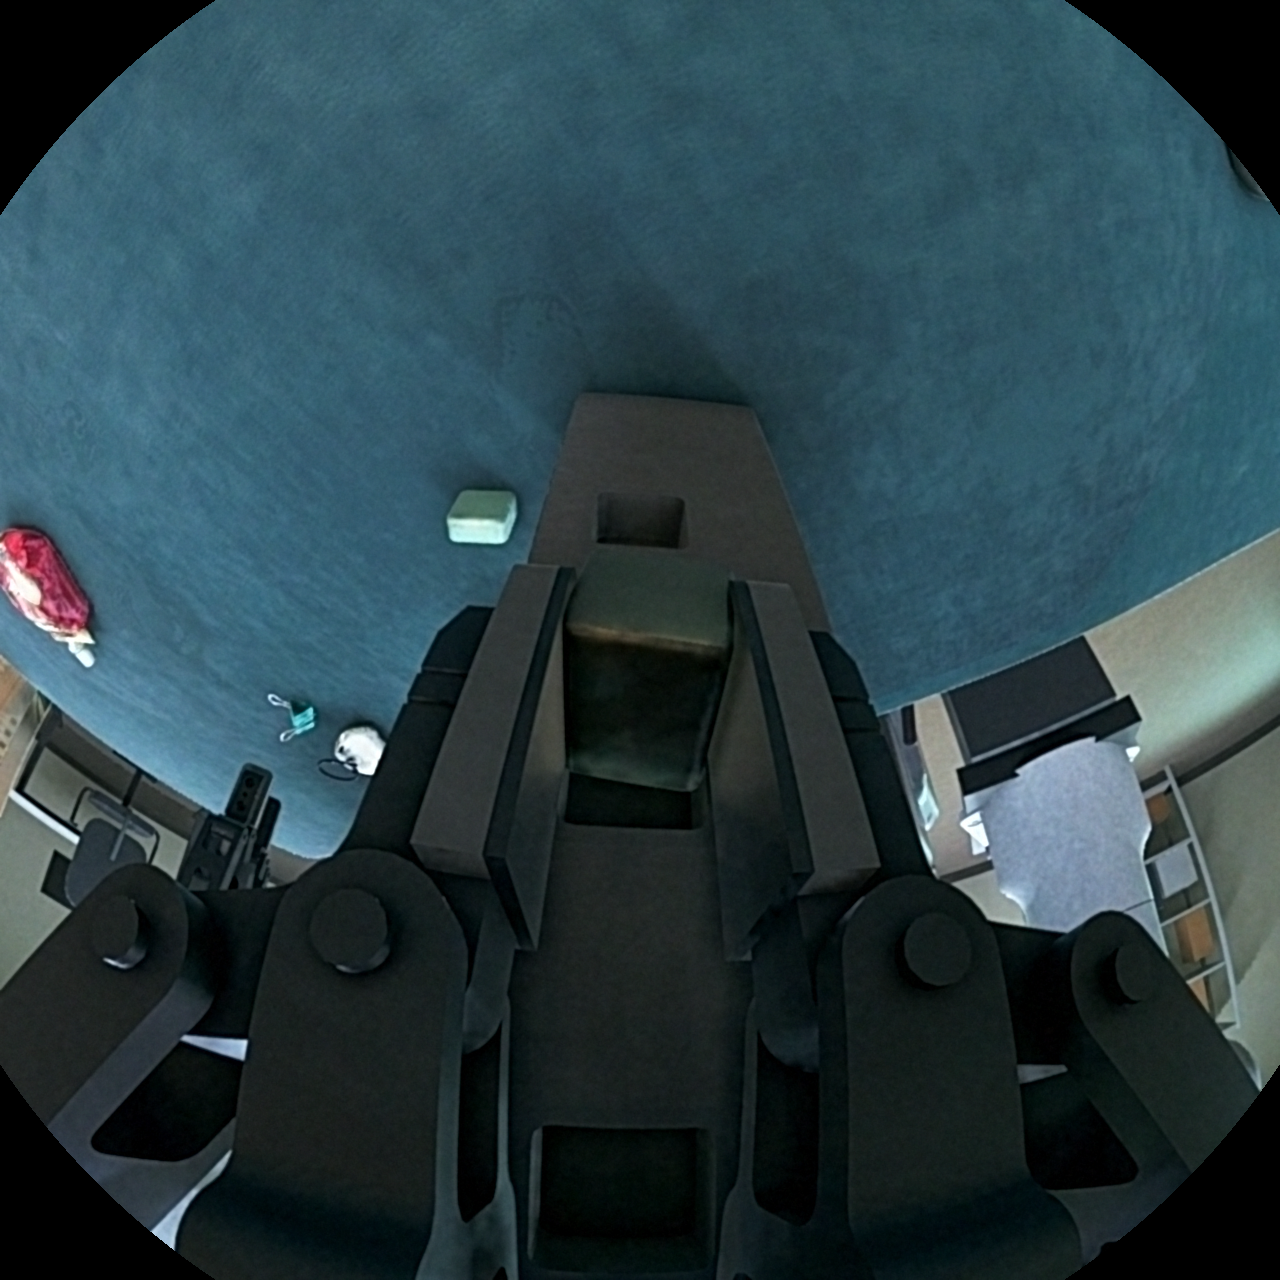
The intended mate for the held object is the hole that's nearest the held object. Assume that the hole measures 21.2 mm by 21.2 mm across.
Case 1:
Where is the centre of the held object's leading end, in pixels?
[637, 734]
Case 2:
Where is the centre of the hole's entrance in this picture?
[634, 762]
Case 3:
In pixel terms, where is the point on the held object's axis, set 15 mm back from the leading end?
[648, 647]
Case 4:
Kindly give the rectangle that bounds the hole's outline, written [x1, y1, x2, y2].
[555, 699, 708, 830]
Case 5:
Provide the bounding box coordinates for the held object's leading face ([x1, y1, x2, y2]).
[557, 681, 706, 796]
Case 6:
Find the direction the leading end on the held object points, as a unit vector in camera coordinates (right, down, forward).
[-0.08, 0.80, 0.59]
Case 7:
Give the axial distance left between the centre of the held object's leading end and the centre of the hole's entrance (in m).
0.0077
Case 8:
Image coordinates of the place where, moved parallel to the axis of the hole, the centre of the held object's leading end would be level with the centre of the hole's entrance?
[634, 761]
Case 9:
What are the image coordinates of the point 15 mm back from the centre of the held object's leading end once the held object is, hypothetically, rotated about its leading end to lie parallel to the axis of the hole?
[647, 664]
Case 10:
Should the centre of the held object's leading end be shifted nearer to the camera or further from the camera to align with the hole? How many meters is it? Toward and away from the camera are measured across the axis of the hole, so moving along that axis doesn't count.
0.0001 m nearer
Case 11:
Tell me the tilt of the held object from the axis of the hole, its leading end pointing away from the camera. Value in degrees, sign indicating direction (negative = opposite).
-11
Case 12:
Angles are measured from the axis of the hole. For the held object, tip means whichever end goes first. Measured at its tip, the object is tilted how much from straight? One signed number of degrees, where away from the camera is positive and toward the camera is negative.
-11°
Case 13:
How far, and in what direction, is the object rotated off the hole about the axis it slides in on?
8 degrees clockwise
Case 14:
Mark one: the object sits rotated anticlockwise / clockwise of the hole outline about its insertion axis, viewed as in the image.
clockwise
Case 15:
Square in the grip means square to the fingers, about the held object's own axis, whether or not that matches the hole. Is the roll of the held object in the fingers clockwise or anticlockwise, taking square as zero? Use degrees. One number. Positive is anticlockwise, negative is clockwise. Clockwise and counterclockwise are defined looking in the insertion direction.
-7
